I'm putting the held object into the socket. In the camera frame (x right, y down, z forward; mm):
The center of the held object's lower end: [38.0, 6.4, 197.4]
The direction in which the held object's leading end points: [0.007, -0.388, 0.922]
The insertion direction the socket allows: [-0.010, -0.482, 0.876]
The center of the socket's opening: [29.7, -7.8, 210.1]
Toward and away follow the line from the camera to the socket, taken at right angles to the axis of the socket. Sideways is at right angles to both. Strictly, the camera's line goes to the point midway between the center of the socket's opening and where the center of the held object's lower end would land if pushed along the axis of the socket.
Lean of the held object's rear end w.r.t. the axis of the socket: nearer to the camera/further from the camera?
nearer
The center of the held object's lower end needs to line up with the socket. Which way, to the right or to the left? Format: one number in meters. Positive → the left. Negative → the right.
0.0055
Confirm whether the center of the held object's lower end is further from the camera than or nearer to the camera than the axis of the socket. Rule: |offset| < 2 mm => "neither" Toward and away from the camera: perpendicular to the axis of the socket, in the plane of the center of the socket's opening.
further
